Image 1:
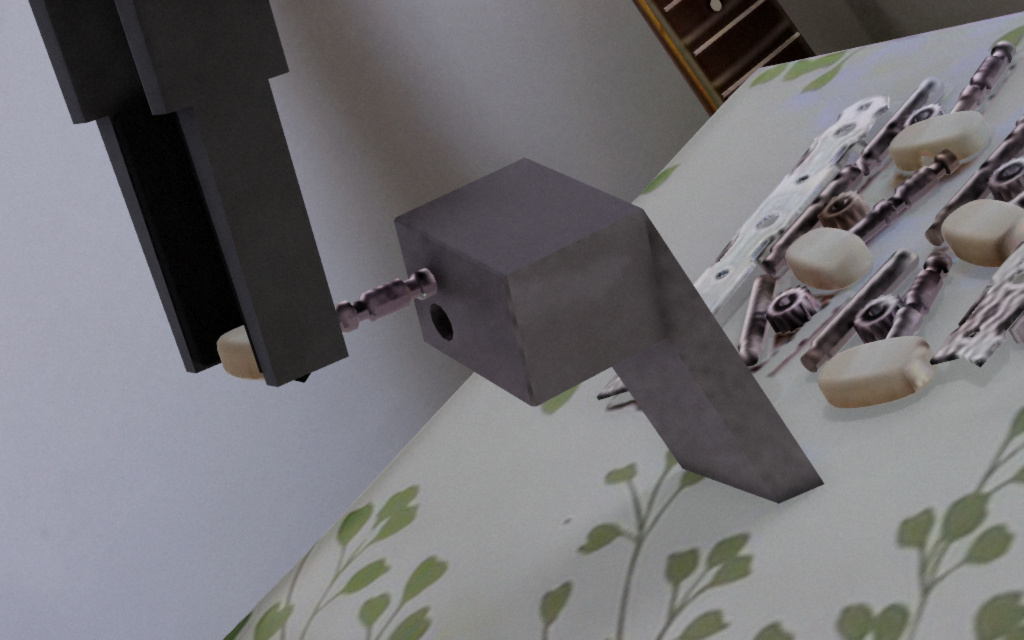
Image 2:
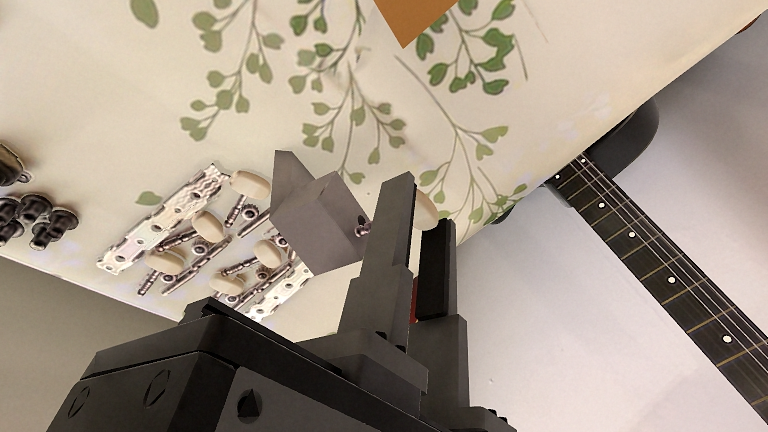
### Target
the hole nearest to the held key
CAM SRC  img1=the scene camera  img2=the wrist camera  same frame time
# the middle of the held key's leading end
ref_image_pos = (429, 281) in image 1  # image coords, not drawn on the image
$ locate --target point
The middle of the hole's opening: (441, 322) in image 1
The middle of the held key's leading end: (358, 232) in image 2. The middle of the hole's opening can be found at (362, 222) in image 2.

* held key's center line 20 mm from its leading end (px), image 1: (332, 322)
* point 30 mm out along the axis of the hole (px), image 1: (295, 394)
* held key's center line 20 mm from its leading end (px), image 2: (393, 218)
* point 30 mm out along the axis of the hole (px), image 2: (416, 201)
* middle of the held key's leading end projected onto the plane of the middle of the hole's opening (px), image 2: (357, 232)
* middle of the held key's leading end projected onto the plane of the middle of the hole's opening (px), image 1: (431, 280)

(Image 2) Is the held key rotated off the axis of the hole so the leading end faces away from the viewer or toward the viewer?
away

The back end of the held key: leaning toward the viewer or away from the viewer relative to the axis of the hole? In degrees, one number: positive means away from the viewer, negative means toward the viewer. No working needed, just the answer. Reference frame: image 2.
-5

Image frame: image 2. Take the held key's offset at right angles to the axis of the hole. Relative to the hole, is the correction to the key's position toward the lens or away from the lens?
Away from the lens

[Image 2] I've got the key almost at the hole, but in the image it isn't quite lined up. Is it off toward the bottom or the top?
bottom

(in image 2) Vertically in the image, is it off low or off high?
Low

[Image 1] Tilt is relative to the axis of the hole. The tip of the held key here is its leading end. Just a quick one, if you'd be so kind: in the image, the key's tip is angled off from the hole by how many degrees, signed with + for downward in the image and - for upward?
+2°
